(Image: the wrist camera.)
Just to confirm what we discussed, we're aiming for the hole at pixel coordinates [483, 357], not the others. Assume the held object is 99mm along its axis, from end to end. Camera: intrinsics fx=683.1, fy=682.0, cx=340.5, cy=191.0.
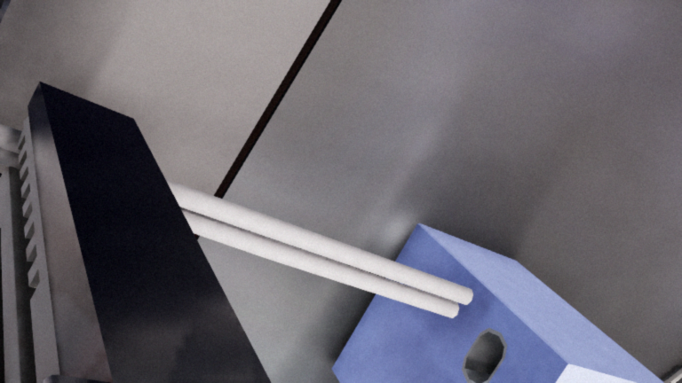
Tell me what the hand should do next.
Swing the held object's rear end 3 degrees toward the viewer, pivoting on its leading end. Move the held object 8.1 mm toward the bottom of the picture and 1.5 mm toward the viewer. Then push it straight in.
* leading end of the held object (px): (462, 303)
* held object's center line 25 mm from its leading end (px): (350, 265)
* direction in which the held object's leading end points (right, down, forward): [0.80, 0.33, 0.49]
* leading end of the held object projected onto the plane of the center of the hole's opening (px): (488, 312)
